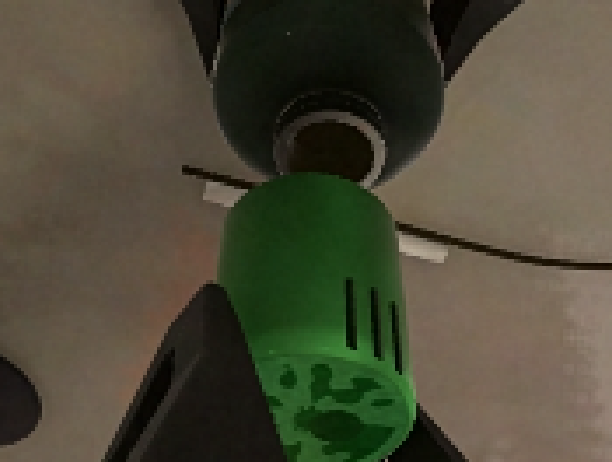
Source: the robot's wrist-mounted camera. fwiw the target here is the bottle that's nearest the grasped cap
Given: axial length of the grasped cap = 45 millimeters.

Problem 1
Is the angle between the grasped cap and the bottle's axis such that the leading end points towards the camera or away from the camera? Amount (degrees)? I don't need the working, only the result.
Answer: 0°
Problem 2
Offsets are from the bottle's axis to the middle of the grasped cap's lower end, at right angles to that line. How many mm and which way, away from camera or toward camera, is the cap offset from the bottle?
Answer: 2 mm away from the camera.
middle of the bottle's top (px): [330, 159]
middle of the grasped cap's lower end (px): [309, 243]
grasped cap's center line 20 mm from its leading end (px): [308, 312]
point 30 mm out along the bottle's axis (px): [331, 244]
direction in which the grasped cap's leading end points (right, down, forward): [0.05, -0.76, 0.65]
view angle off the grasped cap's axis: 41°
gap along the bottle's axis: 28 mm
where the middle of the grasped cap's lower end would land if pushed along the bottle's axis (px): [310, 165]
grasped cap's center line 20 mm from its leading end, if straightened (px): [307, 313]
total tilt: 1°
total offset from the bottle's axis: 5 mm
